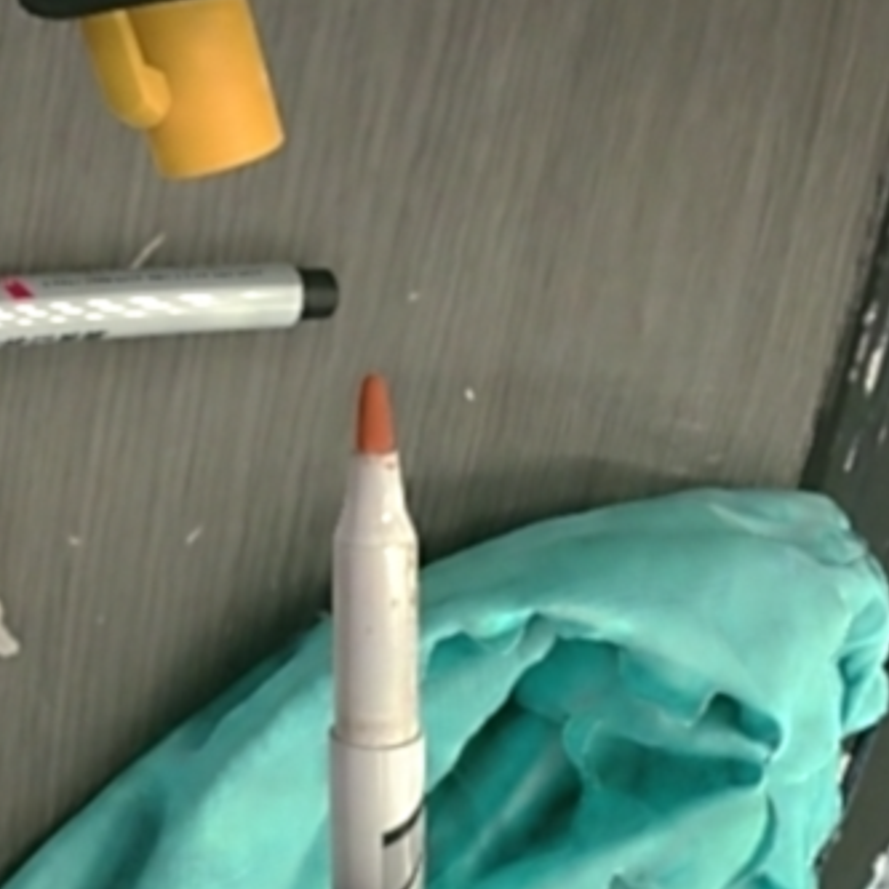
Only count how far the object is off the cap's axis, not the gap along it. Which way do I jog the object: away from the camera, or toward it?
toward

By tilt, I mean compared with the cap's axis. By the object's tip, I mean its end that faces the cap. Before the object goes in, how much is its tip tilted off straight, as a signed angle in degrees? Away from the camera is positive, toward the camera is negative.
+15.0°

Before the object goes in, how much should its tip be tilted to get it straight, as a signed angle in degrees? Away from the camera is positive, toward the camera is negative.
-15.0°

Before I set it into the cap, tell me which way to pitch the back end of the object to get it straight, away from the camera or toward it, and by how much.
Away from the camera by 15.0°

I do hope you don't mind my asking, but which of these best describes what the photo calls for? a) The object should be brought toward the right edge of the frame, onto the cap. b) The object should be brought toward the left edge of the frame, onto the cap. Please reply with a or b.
b

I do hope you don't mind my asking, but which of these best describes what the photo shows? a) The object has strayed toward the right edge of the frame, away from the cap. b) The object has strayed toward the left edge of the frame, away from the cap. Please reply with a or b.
a

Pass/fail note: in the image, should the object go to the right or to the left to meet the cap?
To the left

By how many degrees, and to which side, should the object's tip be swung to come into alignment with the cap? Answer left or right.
13.3 degrees, left
